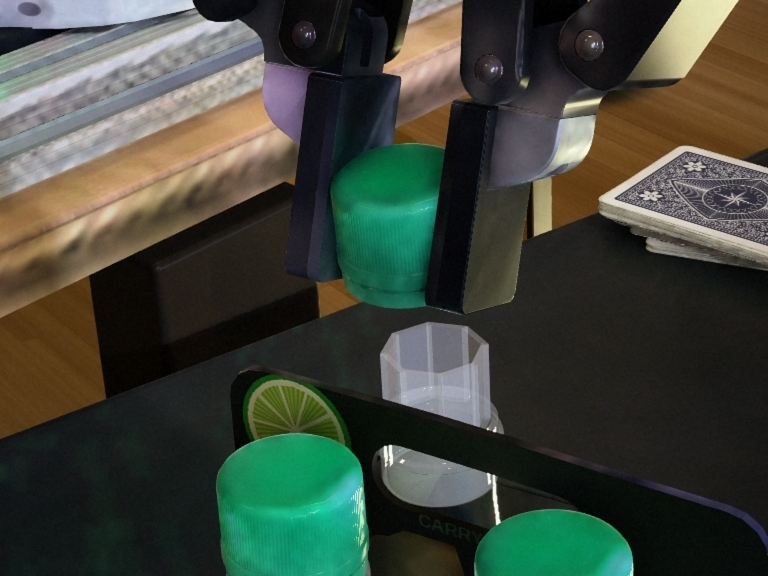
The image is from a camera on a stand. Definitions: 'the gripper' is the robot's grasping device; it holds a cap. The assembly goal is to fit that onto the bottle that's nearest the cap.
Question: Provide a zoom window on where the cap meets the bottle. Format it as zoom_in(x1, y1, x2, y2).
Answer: zoom_in(250, 50, 680, 480)
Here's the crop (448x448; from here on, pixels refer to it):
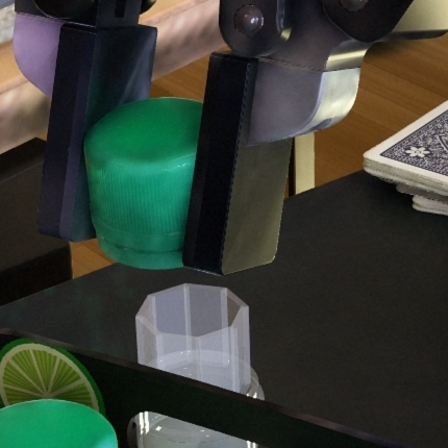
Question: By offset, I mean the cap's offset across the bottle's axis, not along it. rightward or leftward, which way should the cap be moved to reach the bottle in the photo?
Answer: rightward
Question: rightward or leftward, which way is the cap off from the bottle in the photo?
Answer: leftward
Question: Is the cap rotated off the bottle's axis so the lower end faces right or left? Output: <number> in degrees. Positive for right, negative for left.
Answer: 3
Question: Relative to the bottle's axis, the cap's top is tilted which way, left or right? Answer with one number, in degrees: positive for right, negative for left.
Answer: -3
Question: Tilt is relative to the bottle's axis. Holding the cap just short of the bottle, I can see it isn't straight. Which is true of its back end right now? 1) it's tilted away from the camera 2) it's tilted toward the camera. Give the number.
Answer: 2
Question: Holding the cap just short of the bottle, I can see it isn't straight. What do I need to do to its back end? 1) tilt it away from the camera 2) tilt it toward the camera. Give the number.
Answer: 1
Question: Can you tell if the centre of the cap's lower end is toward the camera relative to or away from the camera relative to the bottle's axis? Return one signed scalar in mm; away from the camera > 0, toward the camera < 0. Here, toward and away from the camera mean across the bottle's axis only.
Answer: -6.6
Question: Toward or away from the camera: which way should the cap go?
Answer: Away from the camera
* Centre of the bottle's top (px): (192, 311)
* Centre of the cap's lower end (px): (167, 230)
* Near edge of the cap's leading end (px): (169, 269)
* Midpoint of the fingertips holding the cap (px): (156, 249)
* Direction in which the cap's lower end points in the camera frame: [0.10, 0.84, 0.53]
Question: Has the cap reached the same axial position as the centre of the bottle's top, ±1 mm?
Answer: No
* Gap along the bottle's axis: 20.9 mm
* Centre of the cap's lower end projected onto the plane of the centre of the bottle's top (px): (172, 331)
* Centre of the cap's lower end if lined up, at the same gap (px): (188, 212)
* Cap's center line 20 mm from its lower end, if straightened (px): (162, 129)
